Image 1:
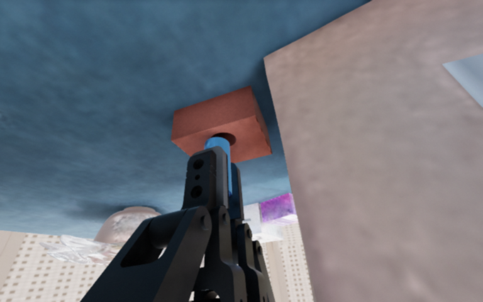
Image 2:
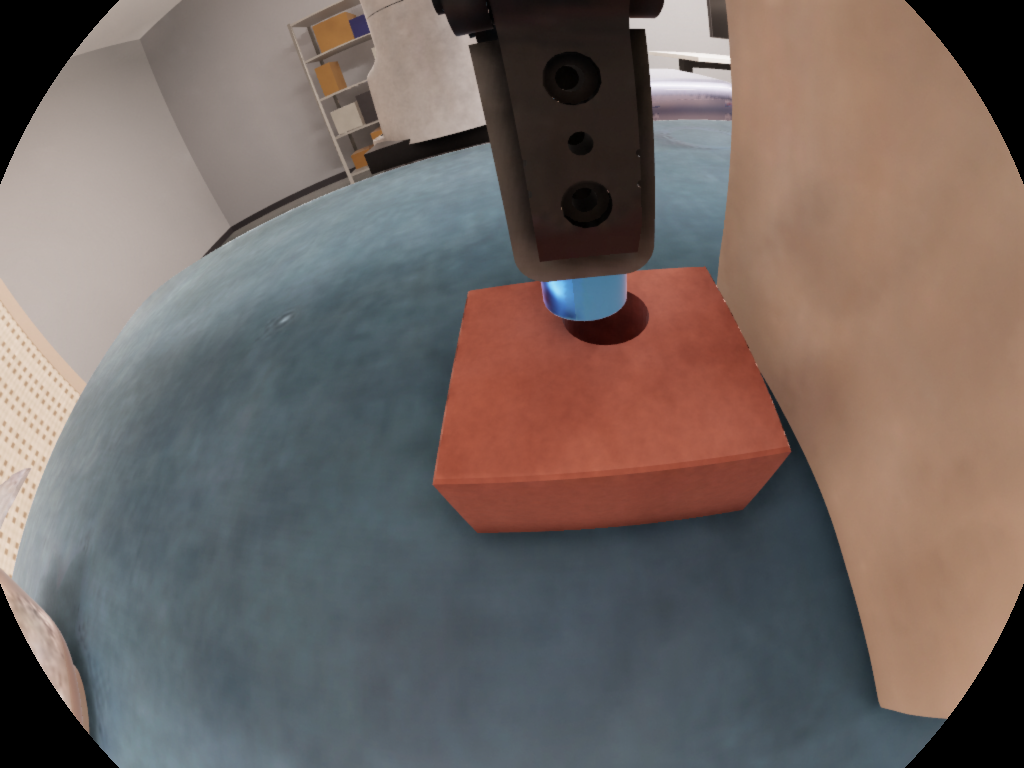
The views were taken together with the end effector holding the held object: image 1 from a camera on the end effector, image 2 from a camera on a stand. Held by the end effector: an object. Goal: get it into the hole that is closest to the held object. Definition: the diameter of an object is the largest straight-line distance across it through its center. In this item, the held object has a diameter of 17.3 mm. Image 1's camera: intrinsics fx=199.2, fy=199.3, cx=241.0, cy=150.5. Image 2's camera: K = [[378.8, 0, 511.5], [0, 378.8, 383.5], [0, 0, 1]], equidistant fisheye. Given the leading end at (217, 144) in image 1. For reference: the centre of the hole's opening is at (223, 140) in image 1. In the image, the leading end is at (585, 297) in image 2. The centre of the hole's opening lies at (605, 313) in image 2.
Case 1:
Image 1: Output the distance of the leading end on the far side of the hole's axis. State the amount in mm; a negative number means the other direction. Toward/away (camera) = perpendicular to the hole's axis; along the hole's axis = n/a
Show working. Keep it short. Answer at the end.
Image 1: leading end at (217, 144), hole at (223, 140)
Image 2: leading end at (585, 297), hole at (605, 313)
Let g be the gap along the axis, d the offset away from image 1's camera, and s the offset to the right in image 1
s ≈ -4.3 mm
In image 1 it looks 2.9 mm out along the axis: 0.82 g + 0.57 d + 0.01 s = 2.9
In image 2 it looks 3.6 mm out along the axis: 0.76 g - 0.63 d - 0.19 s = 3.6
Solving: g = 3.6 mm, d = 0.0 mm
So: 0.0

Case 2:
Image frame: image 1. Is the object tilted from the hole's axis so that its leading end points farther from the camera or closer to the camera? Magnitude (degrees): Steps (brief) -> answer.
If it were straight, the object would be seen about 56° from end-on
It's seen about 51° from end-on
Its tail end leans 56 - 51 = 5° closer to the camera, so its leading end points farther from the camera
So: 5° farther
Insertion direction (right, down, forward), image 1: [-0.09, -0.85, 0.52]
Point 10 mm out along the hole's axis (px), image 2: (603, 275)
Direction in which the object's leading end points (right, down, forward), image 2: [0.18, 0.69, 0.70]
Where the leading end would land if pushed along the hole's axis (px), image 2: (586, 310)
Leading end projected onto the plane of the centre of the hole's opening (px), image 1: (217, 140)
